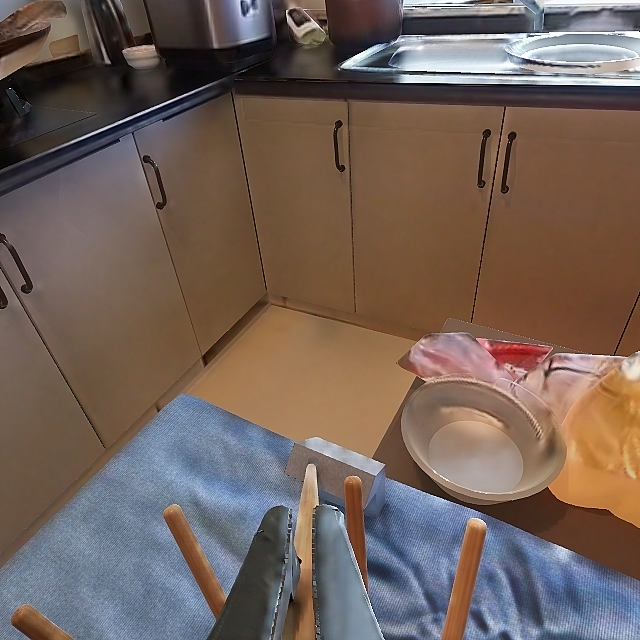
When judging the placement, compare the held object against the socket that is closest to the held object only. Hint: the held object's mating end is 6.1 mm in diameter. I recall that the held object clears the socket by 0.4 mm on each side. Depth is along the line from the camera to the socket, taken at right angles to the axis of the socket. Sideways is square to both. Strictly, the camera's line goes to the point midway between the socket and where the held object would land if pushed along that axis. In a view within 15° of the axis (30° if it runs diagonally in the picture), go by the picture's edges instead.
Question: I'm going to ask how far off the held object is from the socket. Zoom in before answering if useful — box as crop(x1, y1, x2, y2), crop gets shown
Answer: crop(260, 410, 360, 510)
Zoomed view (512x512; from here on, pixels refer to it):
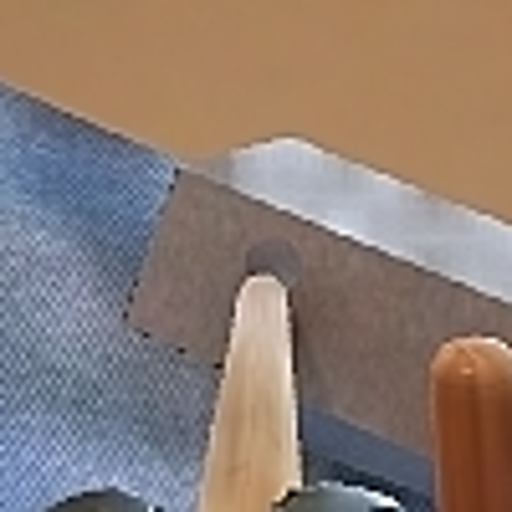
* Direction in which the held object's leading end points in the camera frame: [-0.01, 0.18, 0.98]
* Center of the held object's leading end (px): [262, 298]
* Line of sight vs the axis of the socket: 14.9°
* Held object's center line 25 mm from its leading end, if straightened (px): [207, 325]
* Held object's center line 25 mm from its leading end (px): [261, 326]
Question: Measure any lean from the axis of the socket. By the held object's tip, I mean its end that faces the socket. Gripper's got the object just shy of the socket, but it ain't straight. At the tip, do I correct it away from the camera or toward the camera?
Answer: Toward
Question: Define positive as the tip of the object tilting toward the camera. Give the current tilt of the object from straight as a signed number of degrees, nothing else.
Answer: -12.3
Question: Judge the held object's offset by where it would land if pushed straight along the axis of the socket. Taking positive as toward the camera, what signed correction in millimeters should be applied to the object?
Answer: +1.9 mm
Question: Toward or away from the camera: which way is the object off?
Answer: Away from the camera
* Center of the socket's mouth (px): [272, 264]
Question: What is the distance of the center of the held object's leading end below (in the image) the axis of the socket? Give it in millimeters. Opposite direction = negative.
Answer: +3.1
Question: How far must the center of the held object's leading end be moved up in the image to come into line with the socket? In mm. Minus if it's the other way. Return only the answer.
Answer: +3.1
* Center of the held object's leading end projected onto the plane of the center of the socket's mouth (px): [269, 295]
